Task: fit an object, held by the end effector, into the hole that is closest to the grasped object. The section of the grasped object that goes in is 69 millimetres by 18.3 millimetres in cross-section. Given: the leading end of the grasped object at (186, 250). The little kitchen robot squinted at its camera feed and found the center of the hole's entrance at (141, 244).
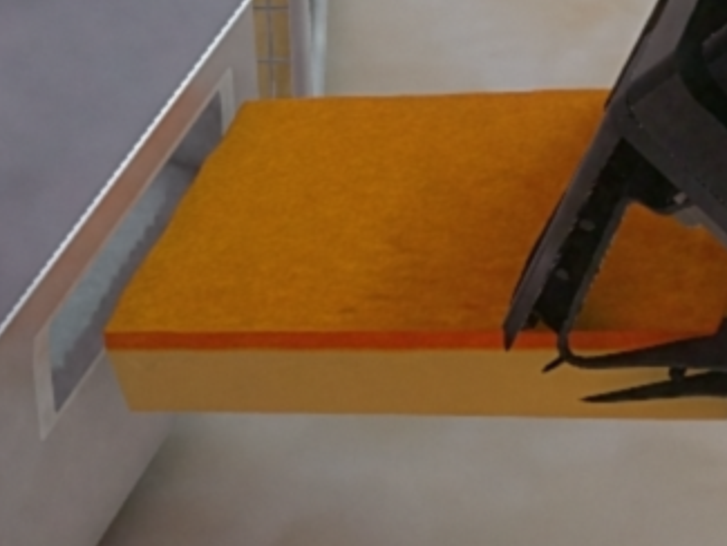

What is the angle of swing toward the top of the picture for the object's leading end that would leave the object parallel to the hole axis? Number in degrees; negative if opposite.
12

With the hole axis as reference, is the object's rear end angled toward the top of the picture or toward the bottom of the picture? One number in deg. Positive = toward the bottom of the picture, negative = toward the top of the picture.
-12

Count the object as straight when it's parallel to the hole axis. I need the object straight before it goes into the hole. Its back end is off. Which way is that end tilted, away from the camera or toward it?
Toward the camera.

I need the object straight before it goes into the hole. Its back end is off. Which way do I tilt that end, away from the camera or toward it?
Away from the camera.

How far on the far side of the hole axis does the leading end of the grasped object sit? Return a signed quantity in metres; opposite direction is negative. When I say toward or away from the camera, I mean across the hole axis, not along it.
0.005

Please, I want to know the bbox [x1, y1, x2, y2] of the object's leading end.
[89, 99, 272, 413]

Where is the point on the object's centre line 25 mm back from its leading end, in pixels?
(309, 249)

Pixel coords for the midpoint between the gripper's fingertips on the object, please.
(575, 259)

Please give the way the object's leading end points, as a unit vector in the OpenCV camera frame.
[-0.95, 0.01, 0.32]

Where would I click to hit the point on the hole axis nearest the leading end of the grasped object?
(175, 252)

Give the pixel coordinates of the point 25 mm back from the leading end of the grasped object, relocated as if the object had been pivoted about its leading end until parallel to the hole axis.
(315, 281)

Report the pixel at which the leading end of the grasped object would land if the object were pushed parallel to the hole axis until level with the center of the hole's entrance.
(153, 242)
